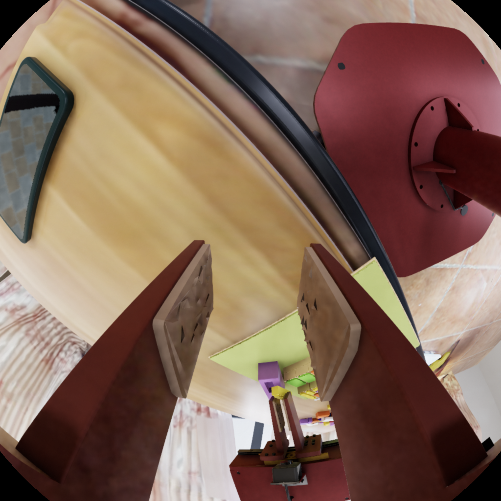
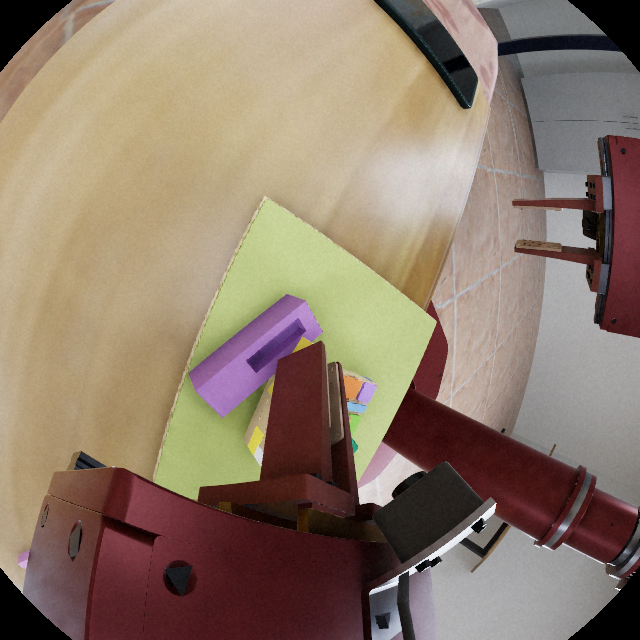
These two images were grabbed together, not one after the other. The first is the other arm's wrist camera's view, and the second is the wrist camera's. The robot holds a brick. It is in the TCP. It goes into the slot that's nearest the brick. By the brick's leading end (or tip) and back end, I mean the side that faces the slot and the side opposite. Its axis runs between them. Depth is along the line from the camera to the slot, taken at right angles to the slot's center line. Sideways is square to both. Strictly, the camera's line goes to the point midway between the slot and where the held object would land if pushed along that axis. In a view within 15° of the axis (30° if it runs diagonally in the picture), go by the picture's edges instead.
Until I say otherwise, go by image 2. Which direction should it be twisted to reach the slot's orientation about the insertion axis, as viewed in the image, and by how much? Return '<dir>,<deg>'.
clockwise,22
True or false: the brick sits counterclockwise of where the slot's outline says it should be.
True.
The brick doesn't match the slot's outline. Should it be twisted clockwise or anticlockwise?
clockwise
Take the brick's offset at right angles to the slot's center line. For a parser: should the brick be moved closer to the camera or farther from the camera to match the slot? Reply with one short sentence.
It should be moved closer to the camera.
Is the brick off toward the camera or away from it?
away
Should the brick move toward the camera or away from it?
toward
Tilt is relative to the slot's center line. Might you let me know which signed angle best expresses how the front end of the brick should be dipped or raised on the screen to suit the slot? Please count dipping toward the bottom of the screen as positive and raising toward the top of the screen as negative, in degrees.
+4°
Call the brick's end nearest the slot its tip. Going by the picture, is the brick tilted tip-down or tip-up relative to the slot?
tip-up
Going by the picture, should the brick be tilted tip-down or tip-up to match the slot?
tip-down
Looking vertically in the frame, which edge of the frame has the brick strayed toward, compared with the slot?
The bottom edge
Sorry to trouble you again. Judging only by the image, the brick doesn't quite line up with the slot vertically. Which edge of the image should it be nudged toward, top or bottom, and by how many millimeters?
Top, 4 mm
